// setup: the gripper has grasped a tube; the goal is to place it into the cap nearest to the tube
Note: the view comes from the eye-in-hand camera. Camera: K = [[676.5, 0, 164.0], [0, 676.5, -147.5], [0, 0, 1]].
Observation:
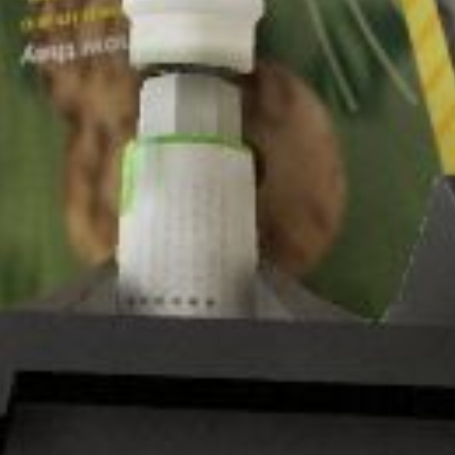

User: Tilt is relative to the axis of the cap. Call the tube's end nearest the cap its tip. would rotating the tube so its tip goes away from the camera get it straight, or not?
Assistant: no
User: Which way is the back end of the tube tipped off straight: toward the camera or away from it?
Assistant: The back end is tipped toward the camera.
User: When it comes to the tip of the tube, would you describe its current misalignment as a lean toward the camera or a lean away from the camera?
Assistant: Away
